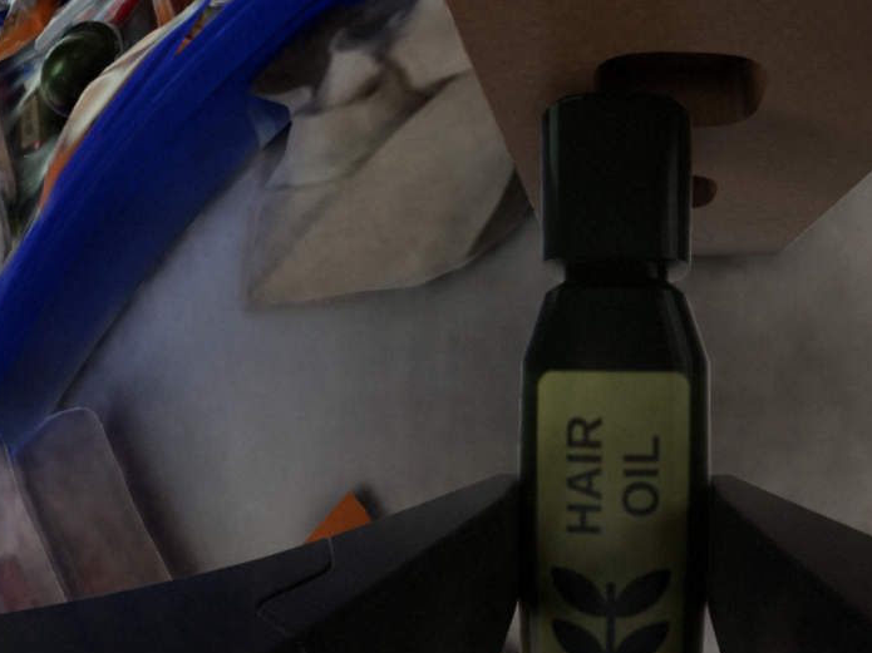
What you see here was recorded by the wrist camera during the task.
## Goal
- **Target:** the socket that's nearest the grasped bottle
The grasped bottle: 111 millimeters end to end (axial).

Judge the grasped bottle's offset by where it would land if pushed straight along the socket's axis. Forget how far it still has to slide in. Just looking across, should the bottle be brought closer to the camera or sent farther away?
closer
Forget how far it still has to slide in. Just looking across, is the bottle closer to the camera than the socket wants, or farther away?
farther away
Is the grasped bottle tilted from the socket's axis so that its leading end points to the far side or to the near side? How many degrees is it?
0°
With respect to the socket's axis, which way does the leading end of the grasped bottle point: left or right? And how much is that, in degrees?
0°
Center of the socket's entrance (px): (678, 93)
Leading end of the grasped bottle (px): (617, 118)
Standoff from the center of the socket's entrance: 1 mm
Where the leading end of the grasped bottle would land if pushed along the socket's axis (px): (617, 111)
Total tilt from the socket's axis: 1°
